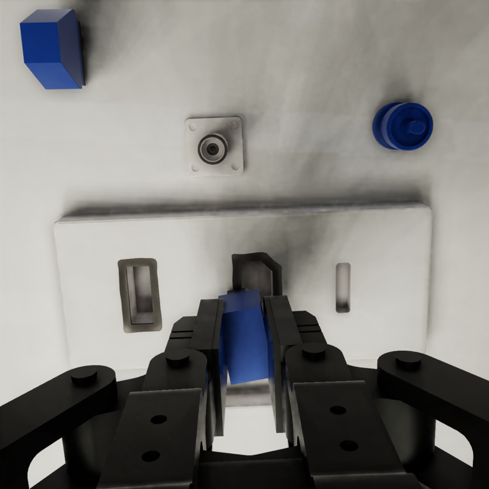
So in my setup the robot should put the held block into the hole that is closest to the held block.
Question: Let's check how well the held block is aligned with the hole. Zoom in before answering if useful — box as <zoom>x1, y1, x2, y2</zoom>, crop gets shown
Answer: <zoom>130, 210, 310, 390</zoom>
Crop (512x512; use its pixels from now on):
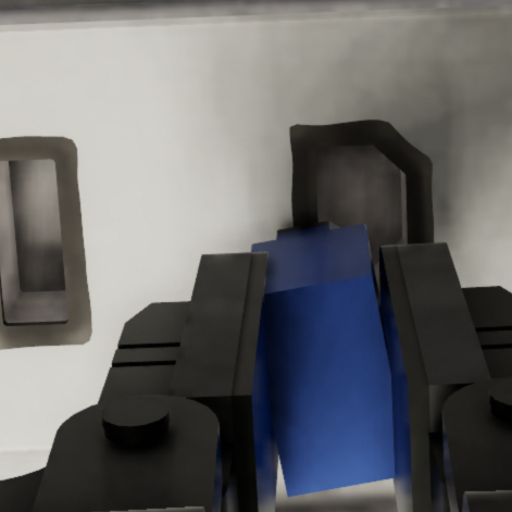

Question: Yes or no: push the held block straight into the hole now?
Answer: No. Shift the held block 5 mm right and 7 mm to the near side. Then slide it straight in.
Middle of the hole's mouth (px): (362, 226)
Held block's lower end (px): (325, 292)
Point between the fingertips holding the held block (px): (329, 366)
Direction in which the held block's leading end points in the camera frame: [-0.01, -0.22, 0.98]

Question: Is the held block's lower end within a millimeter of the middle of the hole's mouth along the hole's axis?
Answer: Yes
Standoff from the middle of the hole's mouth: 1 mm
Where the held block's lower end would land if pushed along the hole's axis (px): (325, 290)
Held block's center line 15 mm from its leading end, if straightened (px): (328, 345)
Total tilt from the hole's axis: 1°
